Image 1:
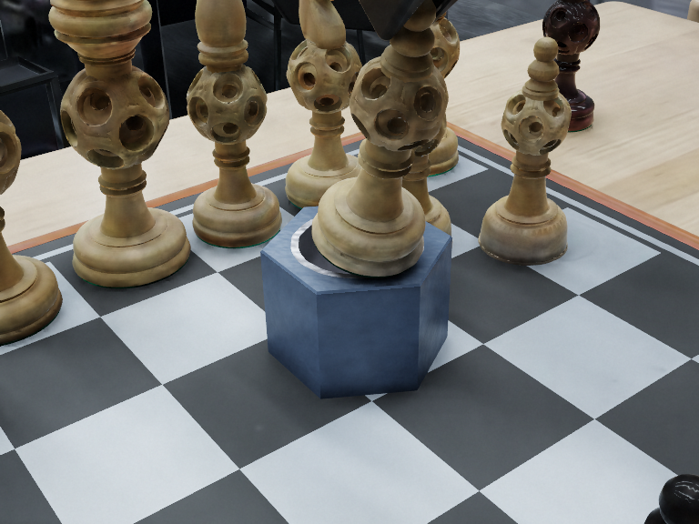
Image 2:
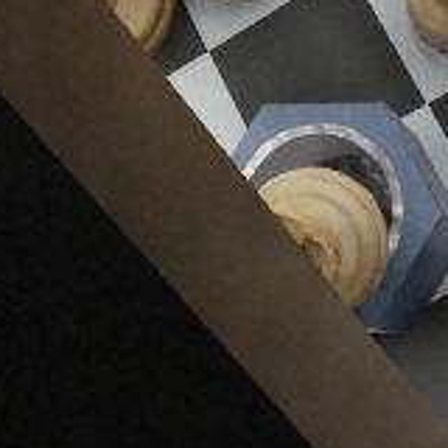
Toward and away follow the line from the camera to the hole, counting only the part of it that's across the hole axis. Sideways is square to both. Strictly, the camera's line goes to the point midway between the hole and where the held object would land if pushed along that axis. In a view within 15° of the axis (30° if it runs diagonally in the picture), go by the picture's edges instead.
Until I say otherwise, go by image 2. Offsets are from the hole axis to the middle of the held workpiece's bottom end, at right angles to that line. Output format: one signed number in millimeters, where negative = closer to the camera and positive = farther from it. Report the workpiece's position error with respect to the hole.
-4.1

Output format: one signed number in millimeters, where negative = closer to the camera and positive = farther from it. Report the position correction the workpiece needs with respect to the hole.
4.1

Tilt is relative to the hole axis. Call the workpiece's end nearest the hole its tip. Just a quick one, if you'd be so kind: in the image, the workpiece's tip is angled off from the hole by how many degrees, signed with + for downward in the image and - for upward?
-10.4°

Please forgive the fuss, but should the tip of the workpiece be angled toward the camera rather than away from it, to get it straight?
Yes

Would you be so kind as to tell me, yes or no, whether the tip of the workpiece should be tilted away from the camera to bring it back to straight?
No

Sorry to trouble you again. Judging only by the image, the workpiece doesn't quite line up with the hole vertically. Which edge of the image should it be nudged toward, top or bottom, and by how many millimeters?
Top, 5.6 mm

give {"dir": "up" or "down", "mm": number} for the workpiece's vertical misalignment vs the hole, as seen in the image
{"dir": "down", "mm": 5.6}
